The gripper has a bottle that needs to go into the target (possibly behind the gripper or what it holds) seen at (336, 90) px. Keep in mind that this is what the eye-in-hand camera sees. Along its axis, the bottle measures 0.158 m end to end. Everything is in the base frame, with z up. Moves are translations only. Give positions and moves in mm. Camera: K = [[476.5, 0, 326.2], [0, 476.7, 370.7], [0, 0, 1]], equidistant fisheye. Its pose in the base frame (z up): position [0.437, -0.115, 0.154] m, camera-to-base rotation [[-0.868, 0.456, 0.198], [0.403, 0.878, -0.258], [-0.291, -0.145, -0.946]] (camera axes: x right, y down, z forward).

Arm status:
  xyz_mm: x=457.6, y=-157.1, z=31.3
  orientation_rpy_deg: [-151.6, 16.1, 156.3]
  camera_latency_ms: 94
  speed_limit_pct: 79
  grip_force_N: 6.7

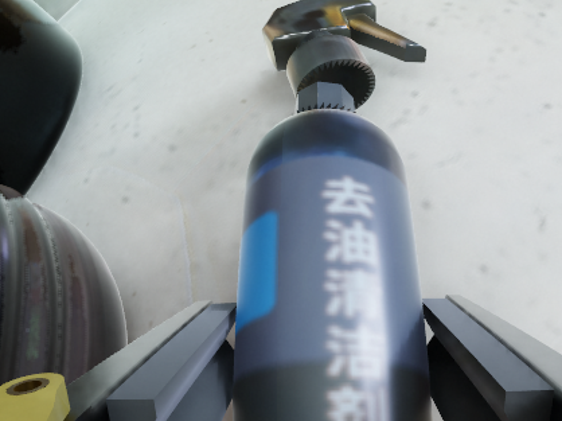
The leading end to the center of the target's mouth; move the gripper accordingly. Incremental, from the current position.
x=-6.6, y=-4.1, z=-1.5
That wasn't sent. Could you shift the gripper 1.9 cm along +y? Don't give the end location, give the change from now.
x=0.0, y=19.0, z=0.0
